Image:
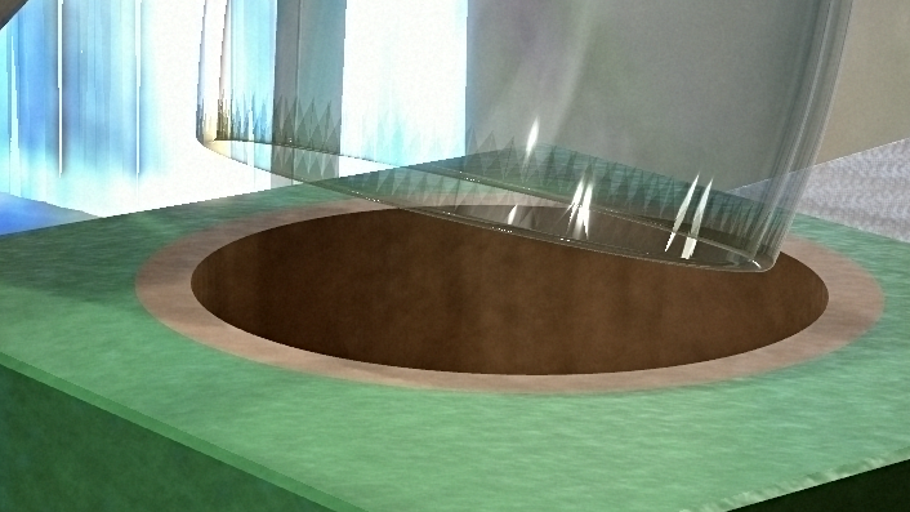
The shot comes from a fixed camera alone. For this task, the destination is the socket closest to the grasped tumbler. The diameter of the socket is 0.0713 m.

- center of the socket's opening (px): [509, 281]
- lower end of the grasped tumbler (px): [482, 208]
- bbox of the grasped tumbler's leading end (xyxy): [192, 138, 774, 274]
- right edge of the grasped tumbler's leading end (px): [772, 273]
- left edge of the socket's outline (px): [192, 274]
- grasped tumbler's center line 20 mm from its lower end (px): [523, 25]
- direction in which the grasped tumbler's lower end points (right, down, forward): [-0.22, 0.98, -0.03]
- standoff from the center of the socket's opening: 12.2 mm
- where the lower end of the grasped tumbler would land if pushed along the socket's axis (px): [480, 318]
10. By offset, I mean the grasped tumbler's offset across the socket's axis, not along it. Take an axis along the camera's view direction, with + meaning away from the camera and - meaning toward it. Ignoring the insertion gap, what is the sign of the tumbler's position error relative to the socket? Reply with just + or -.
-
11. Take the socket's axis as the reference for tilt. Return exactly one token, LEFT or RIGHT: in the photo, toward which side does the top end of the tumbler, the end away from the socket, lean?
RIGHT
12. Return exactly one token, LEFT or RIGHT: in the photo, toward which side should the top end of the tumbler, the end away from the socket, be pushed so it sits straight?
LEFT
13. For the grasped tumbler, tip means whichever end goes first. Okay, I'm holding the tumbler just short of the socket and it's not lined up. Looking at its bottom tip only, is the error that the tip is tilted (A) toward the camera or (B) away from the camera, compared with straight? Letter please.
A
